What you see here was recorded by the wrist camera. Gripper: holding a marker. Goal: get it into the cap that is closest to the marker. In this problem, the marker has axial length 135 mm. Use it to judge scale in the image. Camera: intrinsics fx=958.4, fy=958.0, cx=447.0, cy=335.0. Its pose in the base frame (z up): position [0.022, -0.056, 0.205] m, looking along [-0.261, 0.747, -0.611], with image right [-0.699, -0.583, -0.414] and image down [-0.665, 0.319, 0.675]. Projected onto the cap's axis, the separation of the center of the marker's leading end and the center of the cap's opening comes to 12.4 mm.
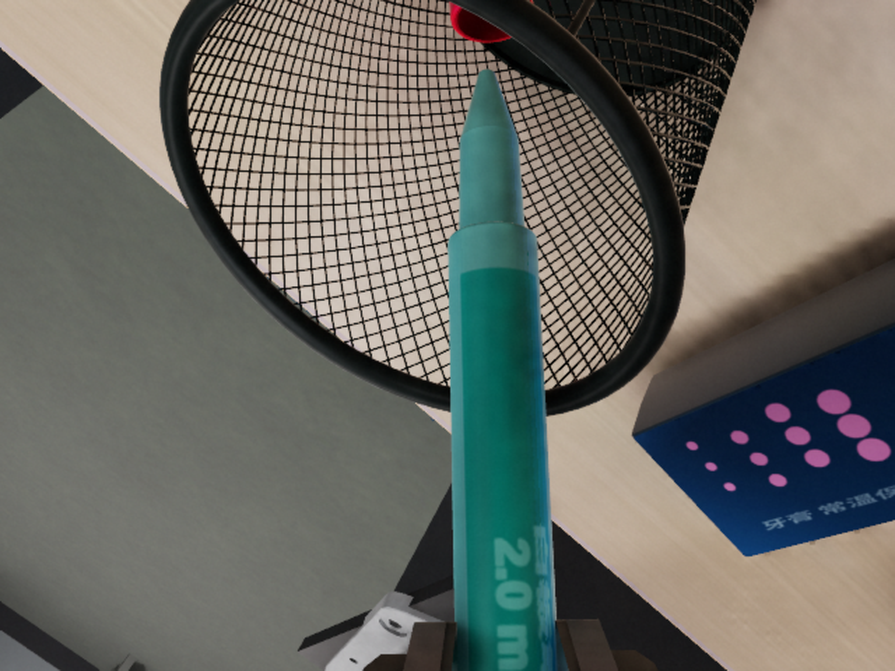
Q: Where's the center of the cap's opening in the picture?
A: x=492, y=17

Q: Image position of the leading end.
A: x=486, y=72

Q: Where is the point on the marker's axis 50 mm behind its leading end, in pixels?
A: x=495, y=317

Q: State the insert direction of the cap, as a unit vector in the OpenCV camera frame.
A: [-0.08, -0.94, 0.34]

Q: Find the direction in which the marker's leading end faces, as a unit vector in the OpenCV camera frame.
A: [-0.02, -0.95, 0.32]

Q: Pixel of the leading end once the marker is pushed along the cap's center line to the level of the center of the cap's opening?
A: x=480, y=18

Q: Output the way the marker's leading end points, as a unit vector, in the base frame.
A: [0.56, -0.05, -0.83]

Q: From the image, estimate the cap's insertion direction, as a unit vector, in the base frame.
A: [0.60, 0.00, -0.80]

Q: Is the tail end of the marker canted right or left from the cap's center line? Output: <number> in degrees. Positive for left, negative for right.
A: 4

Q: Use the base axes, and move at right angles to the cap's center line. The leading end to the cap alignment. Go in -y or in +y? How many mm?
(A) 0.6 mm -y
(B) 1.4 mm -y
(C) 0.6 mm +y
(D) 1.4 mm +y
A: B

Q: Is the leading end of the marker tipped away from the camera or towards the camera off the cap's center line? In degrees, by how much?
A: 0 deg

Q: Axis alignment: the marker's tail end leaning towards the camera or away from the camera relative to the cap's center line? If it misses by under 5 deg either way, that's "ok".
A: ok
